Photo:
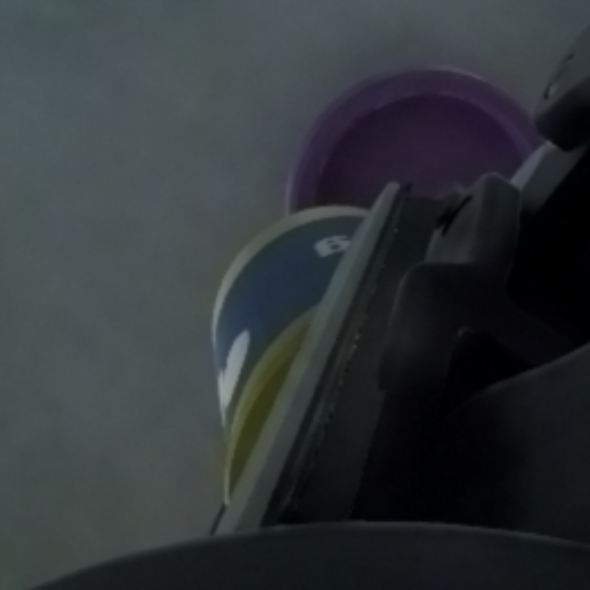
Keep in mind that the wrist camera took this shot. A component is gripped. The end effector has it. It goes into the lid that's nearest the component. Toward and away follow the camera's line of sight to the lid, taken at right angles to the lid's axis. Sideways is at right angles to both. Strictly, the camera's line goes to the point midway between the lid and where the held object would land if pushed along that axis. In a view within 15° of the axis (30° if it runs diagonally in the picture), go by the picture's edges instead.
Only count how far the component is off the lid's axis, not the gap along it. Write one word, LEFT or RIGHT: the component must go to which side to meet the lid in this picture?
RIGHT

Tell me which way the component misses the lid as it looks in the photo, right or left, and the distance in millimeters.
Left, 24.0 millimeters
